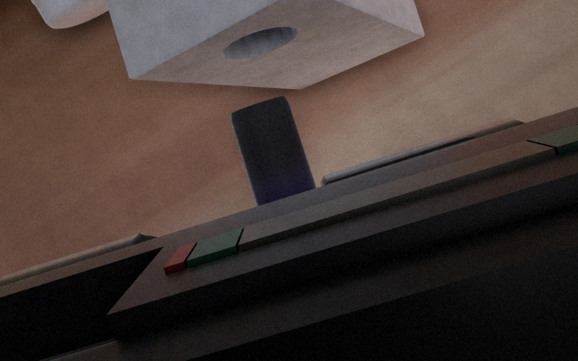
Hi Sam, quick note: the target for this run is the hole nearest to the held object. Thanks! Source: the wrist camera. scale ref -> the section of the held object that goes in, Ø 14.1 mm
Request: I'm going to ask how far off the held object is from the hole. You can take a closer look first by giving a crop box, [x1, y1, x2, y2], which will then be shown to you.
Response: [120, 0, 330, 210]
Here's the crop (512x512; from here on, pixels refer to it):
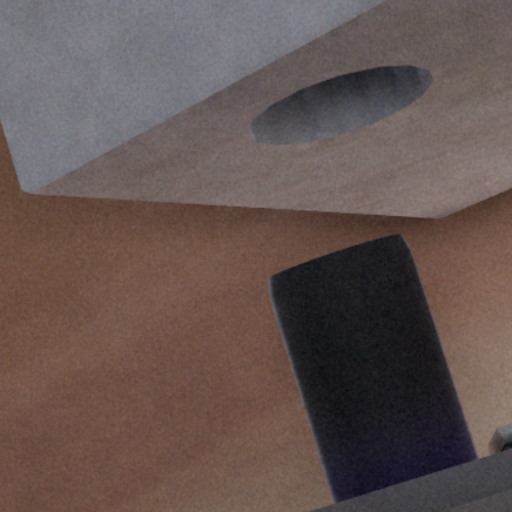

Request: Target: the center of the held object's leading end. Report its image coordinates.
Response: (335, 256)

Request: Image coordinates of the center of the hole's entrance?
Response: (340, 107)

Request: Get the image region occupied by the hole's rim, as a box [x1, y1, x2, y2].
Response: [247, 65, 433, 145]

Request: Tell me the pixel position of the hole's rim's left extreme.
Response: (248, 136)

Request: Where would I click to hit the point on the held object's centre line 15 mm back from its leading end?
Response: (386, 409)

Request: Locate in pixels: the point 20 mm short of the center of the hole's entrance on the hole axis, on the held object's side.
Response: (404, 310)

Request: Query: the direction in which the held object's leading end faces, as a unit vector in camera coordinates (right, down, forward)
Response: [-0.32, -0.95, -0.08]

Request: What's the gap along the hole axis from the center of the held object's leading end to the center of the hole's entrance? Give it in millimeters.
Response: 13.3 mm

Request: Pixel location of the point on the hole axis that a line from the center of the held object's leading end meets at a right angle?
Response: (383, 242)

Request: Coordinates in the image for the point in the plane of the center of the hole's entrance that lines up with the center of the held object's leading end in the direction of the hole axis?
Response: (293, 121)

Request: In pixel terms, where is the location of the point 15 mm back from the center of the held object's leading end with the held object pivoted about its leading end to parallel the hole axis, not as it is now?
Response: (382, 410)

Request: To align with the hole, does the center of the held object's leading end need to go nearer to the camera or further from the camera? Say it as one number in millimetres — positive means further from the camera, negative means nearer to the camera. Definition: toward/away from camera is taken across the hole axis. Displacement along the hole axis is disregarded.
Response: +0.1

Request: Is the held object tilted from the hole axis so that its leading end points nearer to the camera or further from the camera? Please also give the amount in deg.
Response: Nearer, 7°

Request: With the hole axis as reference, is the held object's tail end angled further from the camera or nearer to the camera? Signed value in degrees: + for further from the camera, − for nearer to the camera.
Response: +7

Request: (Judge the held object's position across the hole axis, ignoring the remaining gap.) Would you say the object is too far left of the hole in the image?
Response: Yes

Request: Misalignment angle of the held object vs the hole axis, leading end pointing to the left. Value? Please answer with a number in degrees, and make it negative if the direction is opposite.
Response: +1

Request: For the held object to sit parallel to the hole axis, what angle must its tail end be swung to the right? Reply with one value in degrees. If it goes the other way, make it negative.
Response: -1
